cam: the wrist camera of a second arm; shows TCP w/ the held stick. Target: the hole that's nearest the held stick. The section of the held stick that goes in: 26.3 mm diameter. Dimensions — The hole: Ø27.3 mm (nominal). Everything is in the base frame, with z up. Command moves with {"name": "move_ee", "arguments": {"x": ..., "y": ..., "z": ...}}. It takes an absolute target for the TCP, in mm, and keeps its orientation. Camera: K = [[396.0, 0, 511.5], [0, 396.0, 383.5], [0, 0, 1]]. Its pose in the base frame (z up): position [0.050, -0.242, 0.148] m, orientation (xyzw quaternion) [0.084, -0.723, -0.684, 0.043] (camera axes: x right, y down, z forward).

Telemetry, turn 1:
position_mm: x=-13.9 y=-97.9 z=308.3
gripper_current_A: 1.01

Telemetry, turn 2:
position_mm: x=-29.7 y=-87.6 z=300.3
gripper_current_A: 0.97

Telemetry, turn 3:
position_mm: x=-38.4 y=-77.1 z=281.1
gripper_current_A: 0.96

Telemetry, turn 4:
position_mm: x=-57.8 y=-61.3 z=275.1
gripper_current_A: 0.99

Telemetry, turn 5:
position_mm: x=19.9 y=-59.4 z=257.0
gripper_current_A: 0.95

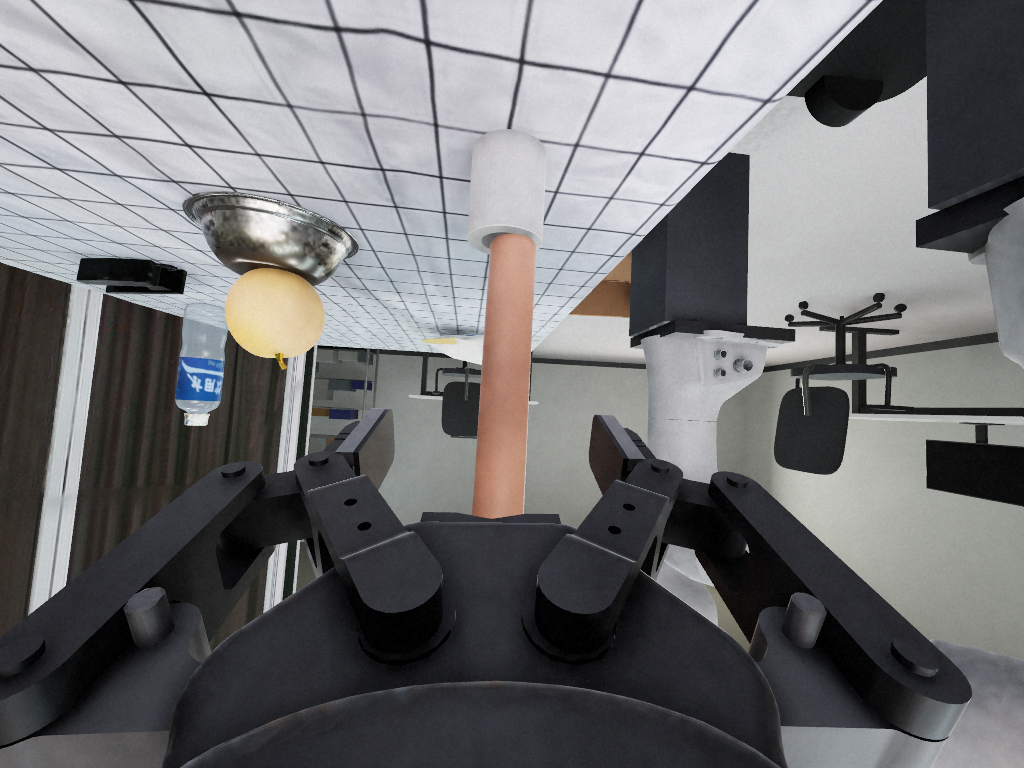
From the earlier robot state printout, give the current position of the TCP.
x=19.9 y=-59.4 z=257.0
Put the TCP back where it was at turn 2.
{"name": "move_ee", "arguments": {"x": -29.7, "y": -87.6, "z": 300.3}}
